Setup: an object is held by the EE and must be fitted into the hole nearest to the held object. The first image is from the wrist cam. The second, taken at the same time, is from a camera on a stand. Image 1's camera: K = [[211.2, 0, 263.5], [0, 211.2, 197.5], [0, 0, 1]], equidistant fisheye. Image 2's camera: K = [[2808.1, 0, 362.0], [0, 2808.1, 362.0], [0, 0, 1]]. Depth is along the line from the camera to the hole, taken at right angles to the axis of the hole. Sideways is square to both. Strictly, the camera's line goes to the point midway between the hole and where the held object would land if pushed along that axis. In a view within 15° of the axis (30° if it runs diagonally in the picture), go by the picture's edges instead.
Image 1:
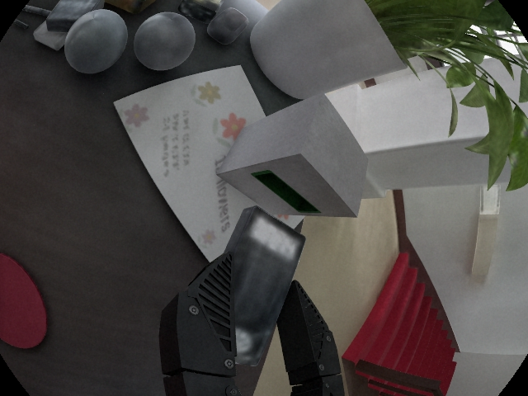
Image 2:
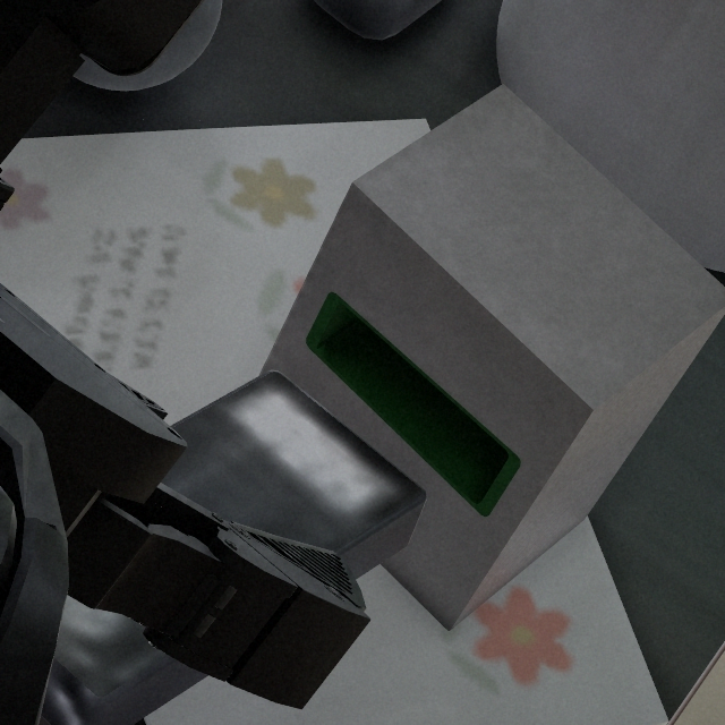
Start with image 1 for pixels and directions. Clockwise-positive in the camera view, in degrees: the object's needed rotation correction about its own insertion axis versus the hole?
8°
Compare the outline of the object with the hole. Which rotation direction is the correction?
Clockwise
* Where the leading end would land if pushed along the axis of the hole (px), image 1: [287, 194]
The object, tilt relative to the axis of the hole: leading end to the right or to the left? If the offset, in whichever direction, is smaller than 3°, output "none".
none
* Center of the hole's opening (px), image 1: [288, 194]
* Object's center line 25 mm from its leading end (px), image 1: [265, 252]
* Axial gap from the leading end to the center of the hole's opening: 25 mm
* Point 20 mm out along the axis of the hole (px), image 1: [279, 216]
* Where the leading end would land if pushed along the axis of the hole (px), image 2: [410, 402]
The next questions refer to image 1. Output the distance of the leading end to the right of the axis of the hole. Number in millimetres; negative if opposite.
0
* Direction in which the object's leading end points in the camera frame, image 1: [0.36, -0.83, 0.42]
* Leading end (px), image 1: [276, 222]
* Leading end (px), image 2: [344, 451]
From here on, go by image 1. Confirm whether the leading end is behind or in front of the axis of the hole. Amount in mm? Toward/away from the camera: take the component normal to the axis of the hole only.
0 mm
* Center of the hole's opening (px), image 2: [410, 400]
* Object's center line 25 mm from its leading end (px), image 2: [275, 493]
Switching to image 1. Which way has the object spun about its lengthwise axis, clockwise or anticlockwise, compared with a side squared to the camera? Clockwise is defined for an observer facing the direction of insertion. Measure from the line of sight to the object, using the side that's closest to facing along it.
Clockwise
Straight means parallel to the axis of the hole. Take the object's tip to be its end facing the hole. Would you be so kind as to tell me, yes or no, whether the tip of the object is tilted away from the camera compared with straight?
Yes
